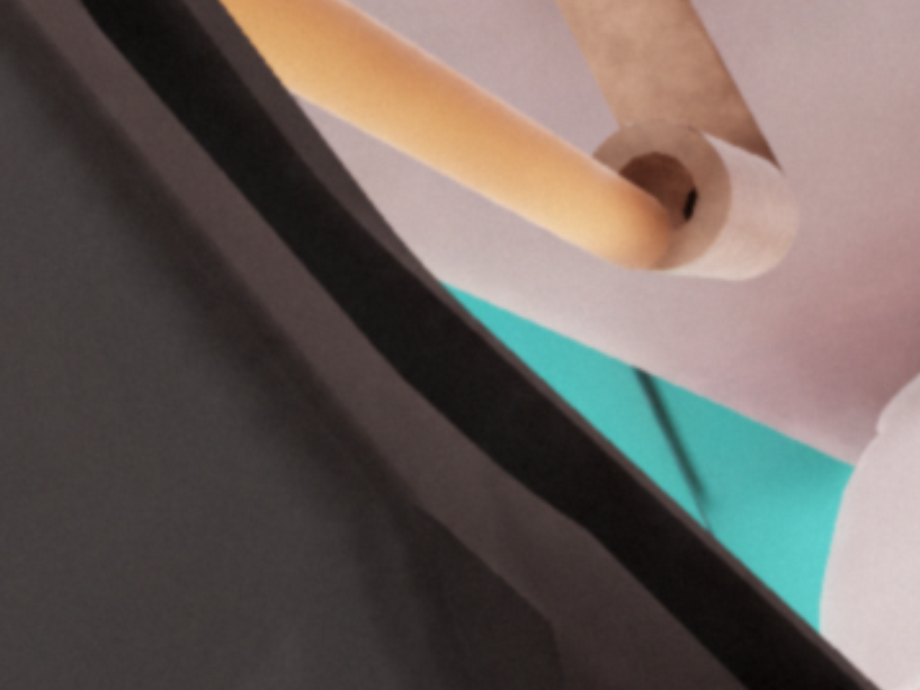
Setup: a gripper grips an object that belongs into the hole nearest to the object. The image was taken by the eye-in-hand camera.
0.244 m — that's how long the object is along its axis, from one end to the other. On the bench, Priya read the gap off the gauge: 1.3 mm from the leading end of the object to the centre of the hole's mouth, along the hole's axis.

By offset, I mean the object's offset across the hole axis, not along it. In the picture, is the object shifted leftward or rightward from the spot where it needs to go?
It's shifted leftward.
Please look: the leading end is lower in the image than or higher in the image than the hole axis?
Lower
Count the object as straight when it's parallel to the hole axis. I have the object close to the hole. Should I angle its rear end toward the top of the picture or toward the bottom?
Bottom
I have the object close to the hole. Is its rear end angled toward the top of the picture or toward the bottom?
Top
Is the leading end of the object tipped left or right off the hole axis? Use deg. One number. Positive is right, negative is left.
+7
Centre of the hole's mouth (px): (654, 195)
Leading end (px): (637, 233)
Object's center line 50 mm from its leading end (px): (428, 110)
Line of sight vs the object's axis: 20°
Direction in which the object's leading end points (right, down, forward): [0.39, 0.25, 0.89]
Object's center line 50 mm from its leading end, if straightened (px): (502, 210)
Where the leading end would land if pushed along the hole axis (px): (640, 234)
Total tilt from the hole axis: 11°
